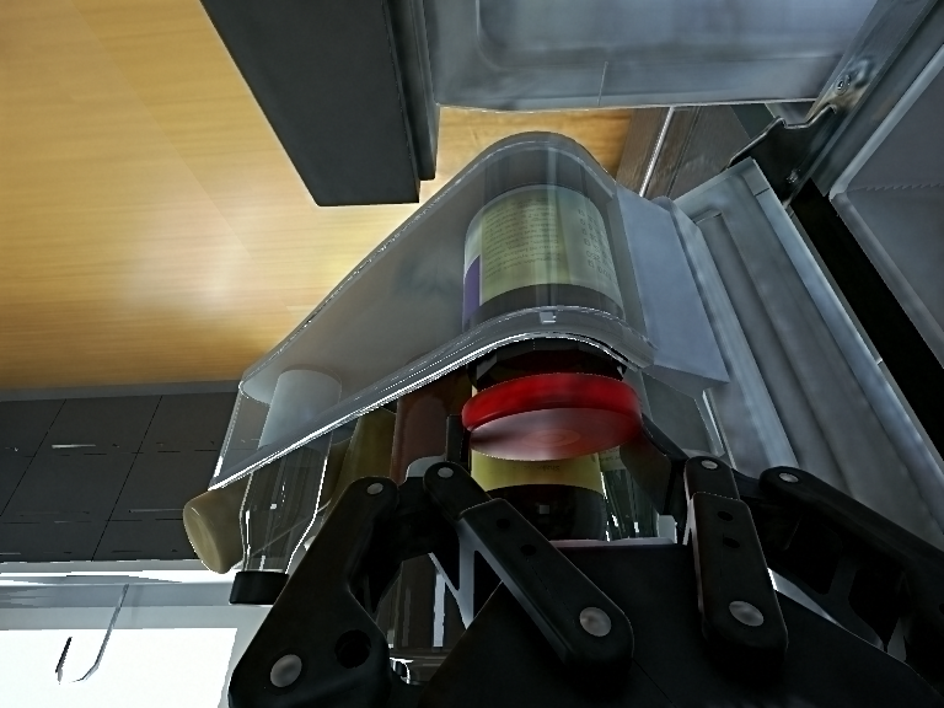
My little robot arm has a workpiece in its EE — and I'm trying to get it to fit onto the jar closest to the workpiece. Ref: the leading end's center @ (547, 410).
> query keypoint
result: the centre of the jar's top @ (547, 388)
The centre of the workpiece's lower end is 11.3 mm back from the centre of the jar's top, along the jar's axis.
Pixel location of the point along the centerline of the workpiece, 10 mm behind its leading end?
(550, 436)

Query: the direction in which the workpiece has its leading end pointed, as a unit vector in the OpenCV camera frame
[-0.02, -0.88, 0.48]

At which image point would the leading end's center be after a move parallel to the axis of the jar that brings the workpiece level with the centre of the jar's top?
(544, 383)

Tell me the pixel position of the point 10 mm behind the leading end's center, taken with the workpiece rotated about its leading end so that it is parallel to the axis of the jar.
(550, 435)

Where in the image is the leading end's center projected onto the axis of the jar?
(550, 415)

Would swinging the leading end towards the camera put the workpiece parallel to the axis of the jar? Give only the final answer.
No

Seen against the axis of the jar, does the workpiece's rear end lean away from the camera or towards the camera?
Away

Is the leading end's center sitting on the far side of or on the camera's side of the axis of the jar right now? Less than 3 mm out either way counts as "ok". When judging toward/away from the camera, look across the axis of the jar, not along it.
Camera's side

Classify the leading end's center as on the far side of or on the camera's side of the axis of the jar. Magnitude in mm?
Camera's side, 4.7 mm
